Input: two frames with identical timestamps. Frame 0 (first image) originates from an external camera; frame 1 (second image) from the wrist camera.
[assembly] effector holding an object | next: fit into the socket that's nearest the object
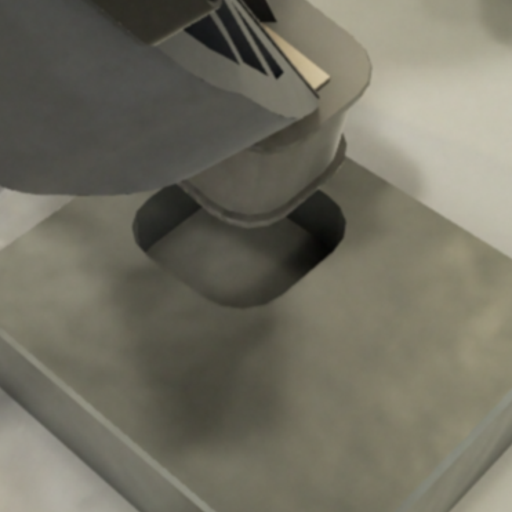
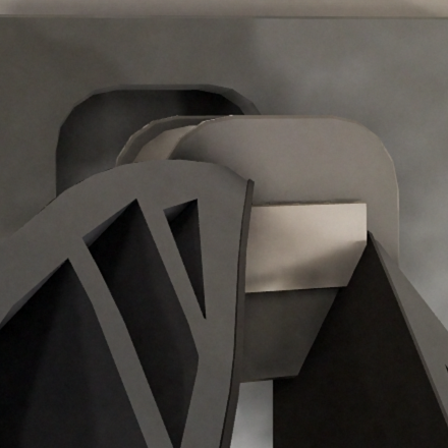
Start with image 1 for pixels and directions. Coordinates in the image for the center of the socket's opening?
(238, 224)

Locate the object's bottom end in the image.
(244, 143)

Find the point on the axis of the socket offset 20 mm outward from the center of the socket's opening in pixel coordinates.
(239, 140)

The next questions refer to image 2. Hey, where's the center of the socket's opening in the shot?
(165, 193)

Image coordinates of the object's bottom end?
(219, 227)

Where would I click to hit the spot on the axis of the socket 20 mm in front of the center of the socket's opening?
(180, 198)

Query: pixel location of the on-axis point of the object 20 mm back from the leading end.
(285, 246)

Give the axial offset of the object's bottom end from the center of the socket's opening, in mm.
24.6 mm

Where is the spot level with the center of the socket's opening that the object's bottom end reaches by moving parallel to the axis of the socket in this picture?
(195, 216)

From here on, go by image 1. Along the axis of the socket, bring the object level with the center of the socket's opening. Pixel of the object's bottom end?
(243, 247)

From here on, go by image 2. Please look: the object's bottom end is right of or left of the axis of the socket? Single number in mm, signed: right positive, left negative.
4.3

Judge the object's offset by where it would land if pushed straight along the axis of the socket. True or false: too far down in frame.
True

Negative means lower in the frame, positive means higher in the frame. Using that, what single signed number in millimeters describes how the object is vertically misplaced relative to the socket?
-3.3 mm

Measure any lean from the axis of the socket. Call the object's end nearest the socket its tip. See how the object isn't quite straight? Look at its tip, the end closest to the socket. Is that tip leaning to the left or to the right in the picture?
Left

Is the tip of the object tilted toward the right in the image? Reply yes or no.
no

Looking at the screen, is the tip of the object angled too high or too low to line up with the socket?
Too high

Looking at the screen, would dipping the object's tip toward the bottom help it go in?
Yes
